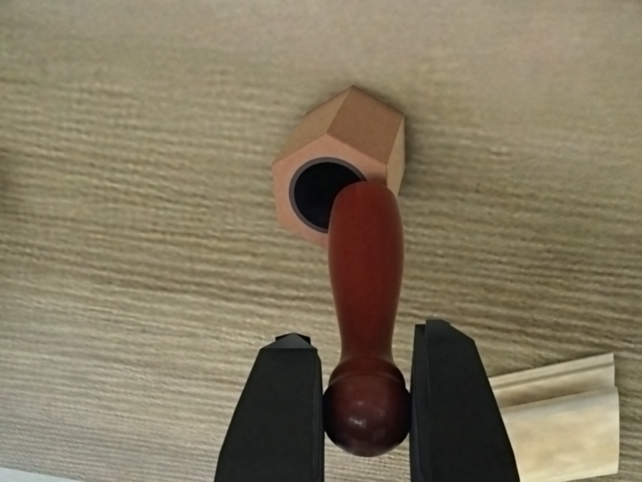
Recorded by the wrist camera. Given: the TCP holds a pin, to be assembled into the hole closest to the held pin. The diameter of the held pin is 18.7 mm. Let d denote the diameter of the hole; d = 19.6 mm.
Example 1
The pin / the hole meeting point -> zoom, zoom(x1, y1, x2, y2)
zoom(190, 120, 490, 420)
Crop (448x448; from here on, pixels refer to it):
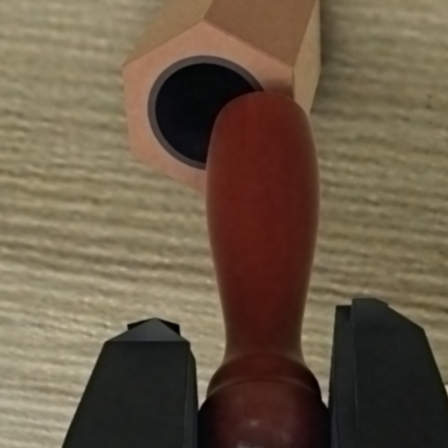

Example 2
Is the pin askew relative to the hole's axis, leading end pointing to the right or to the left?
left

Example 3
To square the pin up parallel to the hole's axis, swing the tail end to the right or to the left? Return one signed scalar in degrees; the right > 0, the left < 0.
-13

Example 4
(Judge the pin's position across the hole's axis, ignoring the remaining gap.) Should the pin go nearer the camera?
No

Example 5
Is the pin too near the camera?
Yes

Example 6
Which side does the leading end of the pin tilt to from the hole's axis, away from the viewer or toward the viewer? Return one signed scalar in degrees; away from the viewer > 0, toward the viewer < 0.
-10

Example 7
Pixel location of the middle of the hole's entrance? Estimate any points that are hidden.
(208, 114)

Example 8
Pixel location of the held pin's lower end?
(262, 128)

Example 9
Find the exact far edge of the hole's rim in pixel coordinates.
(191, 159)

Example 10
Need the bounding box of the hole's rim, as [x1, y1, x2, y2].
[155, 63, 263, 163]

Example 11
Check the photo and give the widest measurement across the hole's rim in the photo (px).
110 px

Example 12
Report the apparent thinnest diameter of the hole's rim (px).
98 px

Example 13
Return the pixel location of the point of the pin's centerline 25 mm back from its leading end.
(262, 228)

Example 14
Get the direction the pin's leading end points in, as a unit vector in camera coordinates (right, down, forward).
[0.04, -0.66, 0.75]

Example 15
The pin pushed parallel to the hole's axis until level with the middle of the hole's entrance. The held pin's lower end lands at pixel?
(265, 119)

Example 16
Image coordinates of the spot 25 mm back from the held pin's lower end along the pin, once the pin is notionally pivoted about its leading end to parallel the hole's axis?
(238, 197)
